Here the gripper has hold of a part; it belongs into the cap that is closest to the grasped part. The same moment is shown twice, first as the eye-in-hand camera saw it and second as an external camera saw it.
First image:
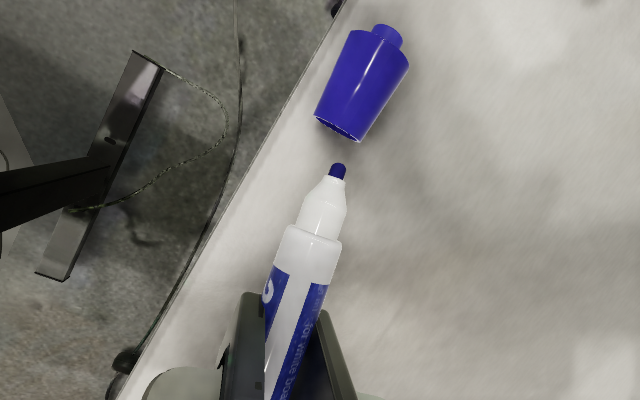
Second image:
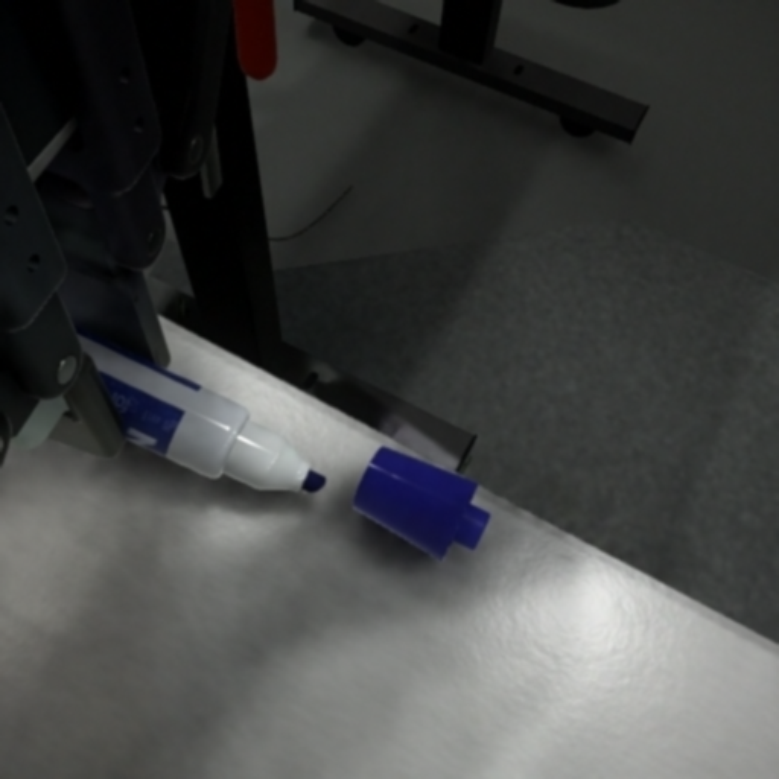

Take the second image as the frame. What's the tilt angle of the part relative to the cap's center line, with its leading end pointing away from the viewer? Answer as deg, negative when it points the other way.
16.0

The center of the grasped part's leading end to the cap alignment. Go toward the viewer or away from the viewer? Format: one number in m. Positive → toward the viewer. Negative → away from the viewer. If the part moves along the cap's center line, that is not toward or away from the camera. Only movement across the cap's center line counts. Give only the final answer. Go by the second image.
-0.0015

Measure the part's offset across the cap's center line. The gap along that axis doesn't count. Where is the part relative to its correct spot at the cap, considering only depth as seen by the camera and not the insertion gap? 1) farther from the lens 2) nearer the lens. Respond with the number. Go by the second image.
2
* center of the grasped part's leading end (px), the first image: [340, 163]
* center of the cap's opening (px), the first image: [336, 129]
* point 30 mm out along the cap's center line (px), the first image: [286, 219]
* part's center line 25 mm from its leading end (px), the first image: [311, 244]
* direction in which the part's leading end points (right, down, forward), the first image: [0.34, -0.94, 0.07]
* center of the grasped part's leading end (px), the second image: [324, 485]
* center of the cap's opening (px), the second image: [368, 476]
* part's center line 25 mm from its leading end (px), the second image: [222, 436]
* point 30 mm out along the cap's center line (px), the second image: [253, 420]
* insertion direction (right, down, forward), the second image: [0.89, 0.41, -0.17]
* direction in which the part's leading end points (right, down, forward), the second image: [0.89, 0.44, 0.10]
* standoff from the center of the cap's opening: 0.0078 m
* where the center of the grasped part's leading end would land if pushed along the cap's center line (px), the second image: [355, 500]
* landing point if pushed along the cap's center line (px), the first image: [353, 140]

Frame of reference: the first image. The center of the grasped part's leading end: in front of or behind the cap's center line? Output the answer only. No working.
behind

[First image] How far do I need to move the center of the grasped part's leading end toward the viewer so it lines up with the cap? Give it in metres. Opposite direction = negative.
0.0020
